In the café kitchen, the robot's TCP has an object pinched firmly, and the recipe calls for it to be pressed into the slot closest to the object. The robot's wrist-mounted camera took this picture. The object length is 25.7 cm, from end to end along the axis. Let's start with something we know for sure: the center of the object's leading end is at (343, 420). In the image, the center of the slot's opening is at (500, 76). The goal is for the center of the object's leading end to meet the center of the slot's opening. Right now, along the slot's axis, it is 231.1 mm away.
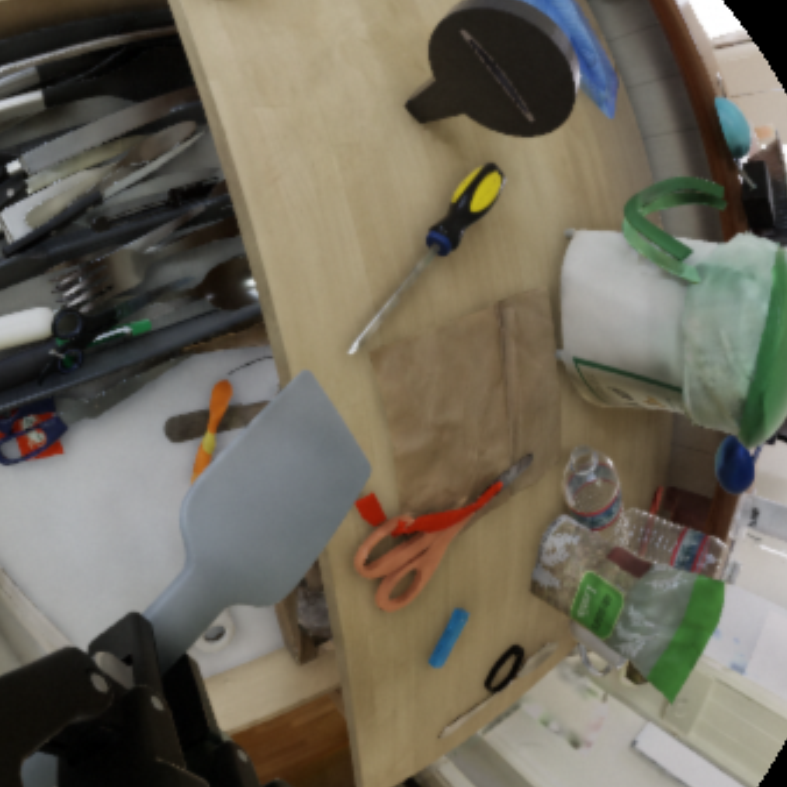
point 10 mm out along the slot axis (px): (496, 83)
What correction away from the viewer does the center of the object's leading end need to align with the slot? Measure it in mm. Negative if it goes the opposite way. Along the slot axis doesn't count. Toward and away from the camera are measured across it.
0
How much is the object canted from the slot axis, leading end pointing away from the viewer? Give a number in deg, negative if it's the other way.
24
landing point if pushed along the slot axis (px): (521, 88)
